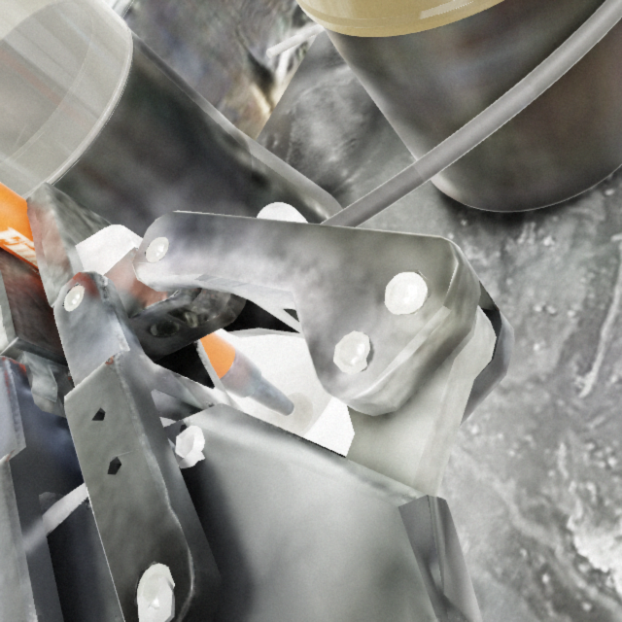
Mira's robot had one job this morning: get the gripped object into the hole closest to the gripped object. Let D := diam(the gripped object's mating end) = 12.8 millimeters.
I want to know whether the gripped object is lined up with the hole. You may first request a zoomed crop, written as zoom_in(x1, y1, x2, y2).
zoom_in(220, 350, 370, 500)
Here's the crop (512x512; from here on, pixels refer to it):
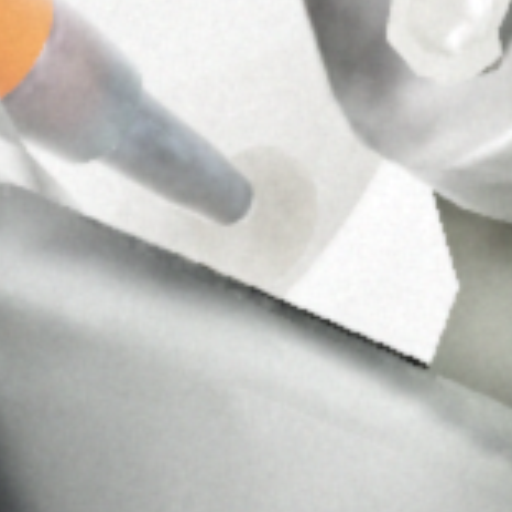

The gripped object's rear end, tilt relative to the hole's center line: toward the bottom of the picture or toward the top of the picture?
Up

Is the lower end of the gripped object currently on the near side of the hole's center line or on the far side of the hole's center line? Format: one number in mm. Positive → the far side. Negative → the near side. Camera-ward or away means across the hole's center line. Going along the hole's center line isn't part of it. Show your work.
Leading end at (246, 210), hole at (254, 216)
Gap along the axis ≈ 1.2 mm
Pushed straight in, it lands at (253, 214)
Its miss has a component of 2.0 px to the far side
Scale that way ≈ 8.32 px/mm
Offset = 2.0 / 8.32 = 0.2 mm
Final answer: 0.2

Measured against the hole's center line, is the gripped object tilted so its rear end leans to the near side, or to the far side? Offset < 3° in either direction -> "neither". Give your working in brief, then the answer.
If it were straight, the gripped object would be seen about 35° from end-on
It's seen about 47° from end-on
Its rear end leans 47 - 35 = 12° to the far side, so its leading end points to the near side
Final answer: Far side
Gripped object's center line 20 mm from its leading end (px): (115, 122)
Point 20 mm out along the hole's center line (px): (142, 157)
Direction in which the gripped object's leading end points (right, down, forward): [0.59, 0.51, 0.63]
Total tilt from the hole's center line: 12°
